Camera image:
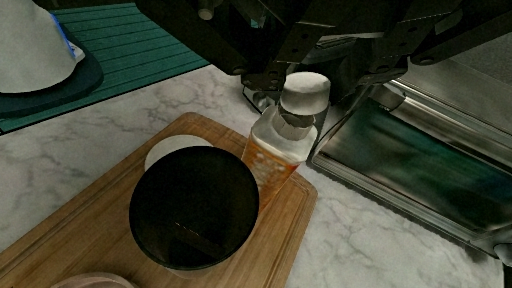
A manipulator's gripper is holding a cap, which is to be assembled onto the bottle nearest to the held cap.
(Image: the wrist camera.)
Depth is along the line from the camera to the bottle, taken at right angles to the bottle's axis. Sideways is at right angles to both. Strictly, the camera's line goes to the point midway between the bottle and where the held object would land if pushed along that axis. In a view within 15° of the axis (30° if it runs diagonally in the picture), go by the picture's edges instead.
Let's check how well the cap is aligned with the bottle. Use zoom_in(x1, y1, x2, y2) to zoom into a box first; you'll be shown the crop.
zoom_in(230, 50, 330, 150)
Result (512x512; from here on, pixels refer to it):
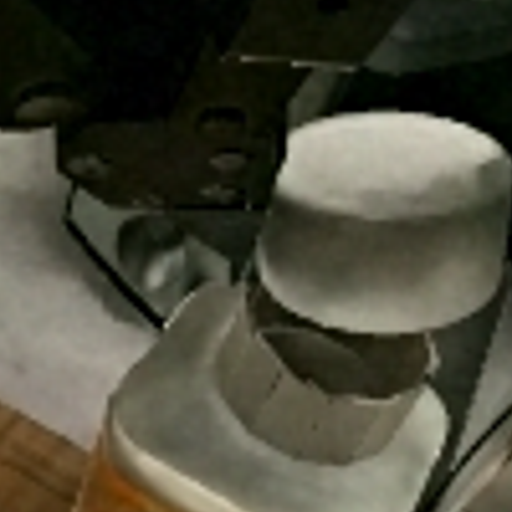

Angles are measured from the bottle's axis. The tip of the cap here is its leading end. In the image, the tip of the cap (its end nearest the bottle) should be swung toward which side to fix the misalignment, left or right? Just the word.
left

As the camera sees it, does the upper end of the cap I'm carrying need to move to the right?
Yes

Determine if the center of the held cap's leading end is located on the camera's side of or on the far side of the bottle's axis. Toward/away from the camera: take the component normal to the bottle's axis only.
far side

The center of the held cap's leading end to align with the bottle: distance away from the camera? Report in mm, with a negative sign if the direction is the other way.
-7.9

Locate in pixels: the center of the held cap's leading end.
(377, 270)

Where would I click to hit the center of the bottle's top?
(342, 327)

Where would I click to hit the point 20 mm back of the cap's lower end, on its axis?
(387, 164)

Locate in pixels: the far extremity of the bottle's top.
(373, 273)

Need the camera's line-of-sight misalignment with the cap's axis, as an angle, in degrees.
59°

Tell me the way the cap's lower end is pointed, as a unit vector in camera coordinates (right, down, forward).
[0.06, 0.74, 0.67]

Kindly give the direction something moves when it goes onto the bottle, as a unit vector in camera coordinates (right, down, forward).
[-0.24, 0.59, 0.77]

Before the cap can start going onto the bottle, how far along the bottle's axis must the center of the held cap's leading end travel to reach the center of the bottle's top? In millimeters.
8.6 mm

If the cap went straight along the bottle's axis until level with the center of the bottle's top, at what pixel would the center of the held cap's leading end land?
(357, 304)

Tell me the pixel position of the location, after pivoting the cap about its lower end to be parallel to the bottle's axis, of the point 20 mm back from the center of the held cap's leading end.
(428, 179)

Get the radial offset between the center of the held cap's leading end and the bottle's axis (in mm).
7.9 mm
